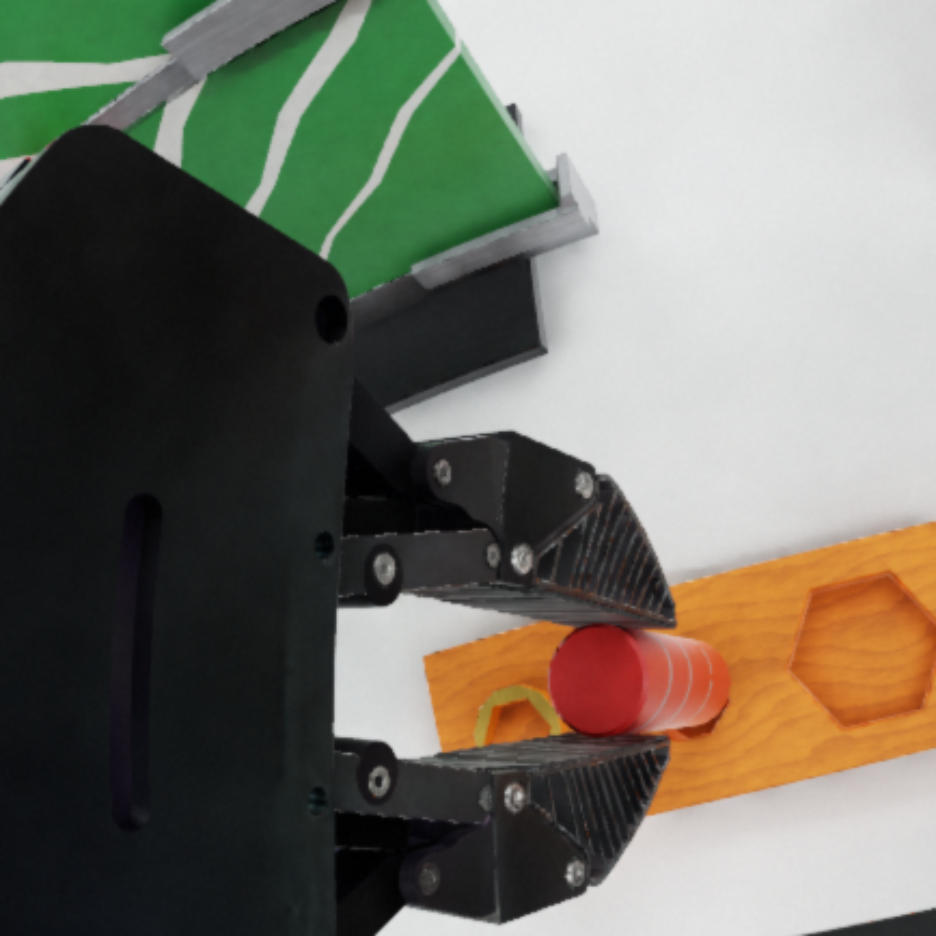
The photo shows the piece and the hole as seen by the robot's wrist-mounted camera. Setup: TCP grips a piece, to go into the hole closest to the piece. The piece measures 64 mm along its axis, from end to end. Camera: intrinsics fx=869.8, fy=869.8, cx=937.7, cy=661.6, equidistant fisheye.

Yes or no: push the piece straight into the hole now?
No. Tilt the piece's tail end 5.5 deg to the right, pivoting on its leading end. Move the piece 5.7 mm to the left and 3.5 mm toward the bottom of the picture. Then guide it straight in.
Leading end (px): (690, 682)
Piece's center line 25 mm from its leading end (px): (659, 682)
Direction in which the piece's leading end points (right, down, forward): [0.04, 0.03, 1.00]
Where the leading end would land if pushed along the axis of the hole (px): (702, 683)
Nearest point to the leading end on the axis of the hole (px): (670, 695)
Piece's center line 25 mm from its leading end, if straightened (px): (668, 682)
